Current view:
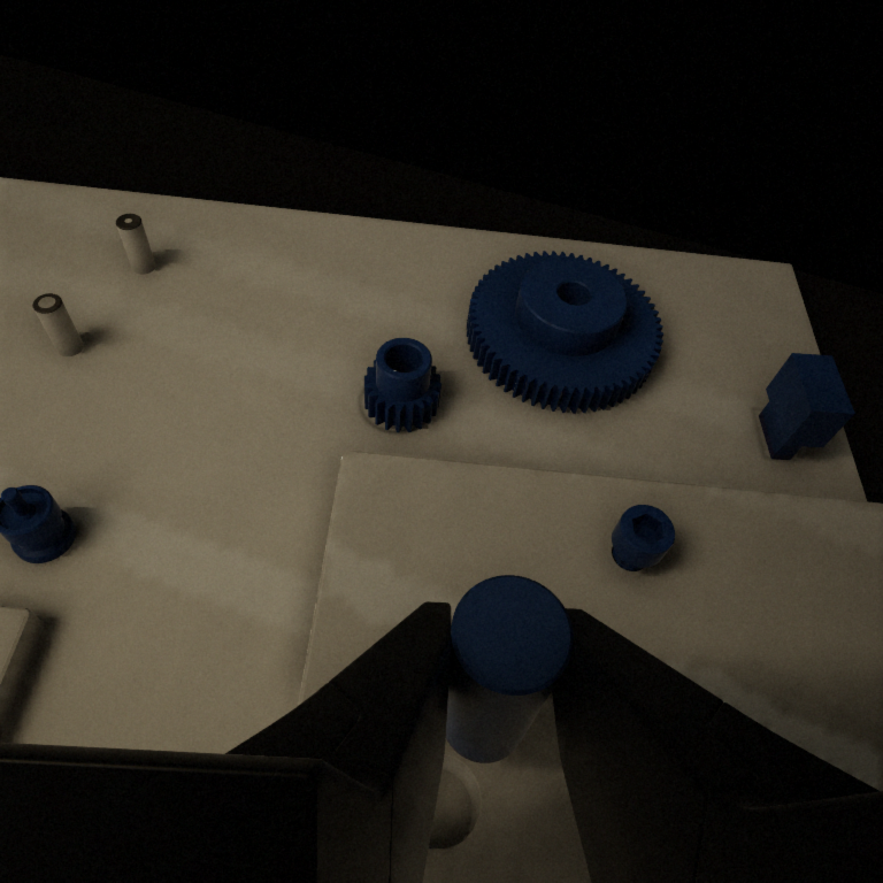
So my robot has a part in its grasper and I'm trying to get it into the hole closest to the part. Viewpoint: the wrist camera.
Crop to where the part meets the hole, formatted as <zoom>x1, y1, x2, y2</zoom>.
<zoom>310, 493, 700, 883</zoom>
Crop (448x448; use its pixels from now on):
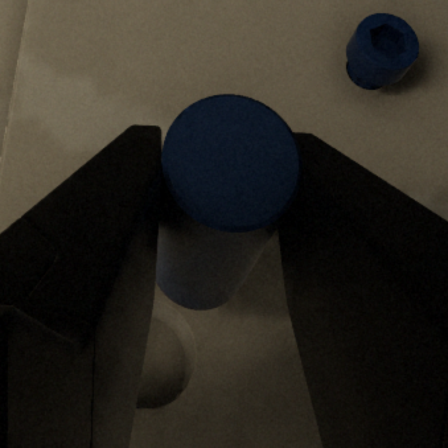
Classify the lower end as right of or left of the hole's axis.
Right
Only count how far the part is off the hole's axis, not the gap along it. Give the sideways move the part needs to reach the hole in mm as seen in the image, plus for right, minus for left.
-7.0 mm
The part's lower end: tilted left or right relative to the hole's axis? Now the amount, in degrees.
Right, 3°
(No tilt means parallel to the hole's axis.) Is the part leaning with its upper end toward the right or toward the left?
Its upper end is leaning toward the left.
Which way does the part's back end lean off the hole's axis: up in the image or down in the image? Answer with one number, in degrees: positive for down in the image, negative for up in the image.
1
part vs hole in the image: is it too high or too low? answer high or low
high
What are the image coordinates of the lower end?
(198, 257)
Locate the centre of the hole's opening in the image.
(147, 352)
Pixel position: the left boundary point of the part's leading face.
(149, 257)
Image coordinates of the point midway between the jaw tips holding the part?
(206, 167)
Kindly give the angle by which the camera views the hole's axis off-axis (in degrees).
9°
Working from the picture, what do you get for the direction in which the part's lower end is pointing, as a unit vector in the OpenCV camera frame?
[-0.03, 0.55, 0.83]
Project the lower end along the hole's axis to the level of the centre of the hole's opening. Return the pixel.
(185, 282)
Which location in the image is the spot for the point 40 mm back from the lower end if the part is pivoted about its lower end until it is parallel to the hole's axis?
(240, 178)
